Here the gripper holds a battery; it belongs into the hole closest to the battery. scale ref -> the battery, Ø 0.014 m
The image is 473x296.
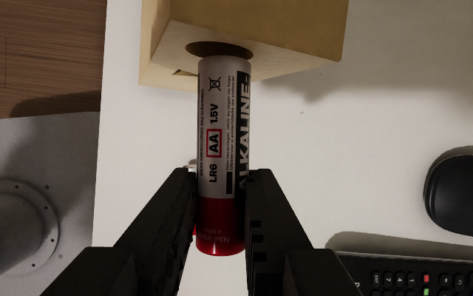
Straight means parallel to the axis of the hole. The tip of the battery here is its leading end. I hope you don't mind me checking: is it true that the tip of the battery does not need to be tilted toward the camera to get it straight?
No

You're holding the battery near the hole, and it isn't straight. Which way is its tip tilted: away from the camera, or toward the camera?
away

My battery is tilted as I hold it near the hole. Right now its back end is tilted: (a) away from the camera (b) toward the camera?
b

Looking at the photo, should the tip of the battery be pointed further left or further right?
It should be pointed further right.

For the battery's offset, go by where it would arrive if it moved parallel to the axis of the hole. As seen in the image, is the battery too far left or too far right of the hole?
Too far right

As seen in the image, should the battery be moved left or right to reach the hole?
Left
